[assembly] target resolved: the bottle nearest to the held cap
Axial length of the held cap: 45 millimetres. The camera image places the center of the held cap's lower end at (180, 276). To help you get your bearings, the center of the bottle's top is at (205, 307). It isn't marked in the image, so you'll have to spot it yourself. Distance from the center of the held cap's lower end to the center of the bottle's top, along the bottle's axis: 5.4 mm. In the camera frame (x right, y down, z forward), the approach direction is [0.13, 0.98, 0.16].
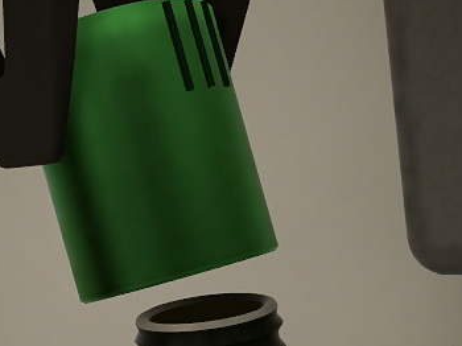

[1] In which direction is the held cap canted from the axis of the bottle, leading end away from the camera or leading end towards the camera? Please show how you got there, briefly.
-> If it were straight, the held cap would be seen about 80° from end-on
It's seen about 89° from end-on
Its back end leans 89 - 80 = 9° away from the camera, so its leading end points towards the camera
=> Towards

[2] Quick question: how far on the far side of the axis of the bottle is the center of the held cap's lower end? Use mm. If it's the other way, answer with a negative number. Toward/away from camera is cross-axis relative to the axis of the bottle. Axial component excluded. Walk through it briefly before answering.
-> Leading end at (180, 276), bottle at (205, 307)
Gap along the axis ≈ 5.4 mm
Pushed straight on, it lands at (184, 305)
Its miss has a component of 4.7 px away from the camera
Scale that way ≈ 1.13 px/mm
Offset = 4.7 / 1.13 = 4.2 mm
=> 4.2

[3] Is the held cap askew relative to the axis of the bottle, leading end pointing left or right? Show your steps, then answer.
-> Leading end at (180, 276)
30 mm back along its center line: (134, 114)
If it were straight, that would be at (156, 108)
The difference has a component of 23.4 px left
At about 5.68 px/mm, that's 23.4 / 5.68 = 4.1 mm
Its back end leans asin(4.1 / 30) = 8° that way, so its leading end points right
=> Right
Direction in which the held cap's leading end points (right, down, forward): [0.27, 0.96, 0.02]
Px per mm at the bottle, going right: 5.7
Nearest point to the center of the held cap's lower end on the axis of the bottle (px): (201, 277)
